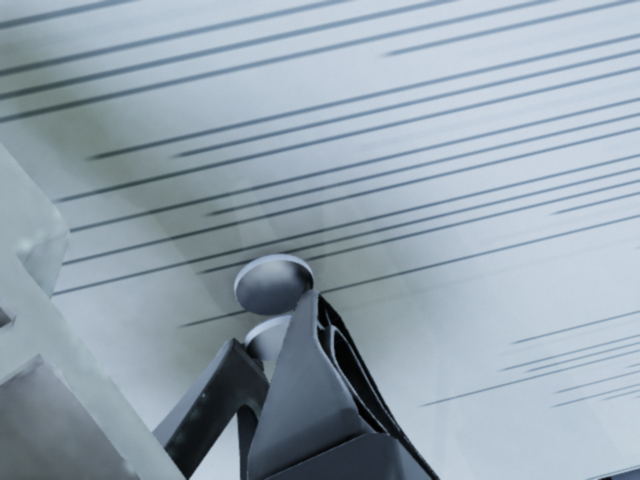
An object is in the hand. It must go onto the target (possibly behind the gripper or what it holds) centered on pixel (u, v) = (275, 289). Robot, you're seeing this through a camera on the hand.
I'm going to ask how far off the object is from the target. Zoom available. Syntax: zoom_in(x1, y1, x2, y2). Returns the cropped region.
zoom_in(170, 200, 350, 380)
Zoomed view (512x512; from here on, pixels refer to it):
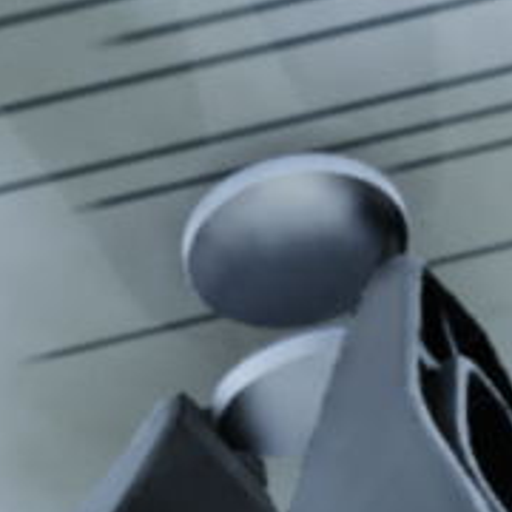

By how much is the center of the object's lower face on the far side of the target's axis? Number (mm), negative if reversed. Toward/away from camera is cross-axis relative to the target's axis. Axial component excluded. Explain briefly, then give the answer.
Leading end at (317, 373), target at (299, 253)
Gap along the axis ≈ 3.7 mm
Pushed straight on, it lands at (311, 342)
Its miss has a component of 89.2 px away from the camera
Scale that way ≈ 7.48 px/mm
Offset = 89.2 / 7.48 = 11.9 mm
=> 11.9

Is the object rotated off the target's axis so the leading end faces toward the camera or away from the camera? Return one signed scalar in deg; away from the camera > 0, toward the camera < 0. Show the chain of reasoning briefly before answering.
Leading end at (317, 373)
10 mm back along its center line: (345, 471)
If it were straight, that would be at (337, 460)
The difference has a component of 15.2 px away from the camera
At about 7.03 px/mm, that's 15.2 / 7.03 = 2.2 mm
Its tail end leans asin(2.2 / 10) = 13° that way, so its leading end points toward the camera
=> -13

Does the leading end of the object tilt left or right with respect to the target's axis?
Left
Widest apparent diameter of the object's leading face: 219 px
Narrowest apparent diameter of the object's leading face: 100 px
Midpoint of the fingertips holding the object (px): (317, 371)
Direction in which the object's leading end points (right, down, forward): [-0.27, -0.79, 0.55]
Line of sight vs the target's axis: 47°
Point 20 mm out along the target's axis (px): (339, 430)
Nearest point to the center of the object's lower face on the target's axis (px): (306, 284)
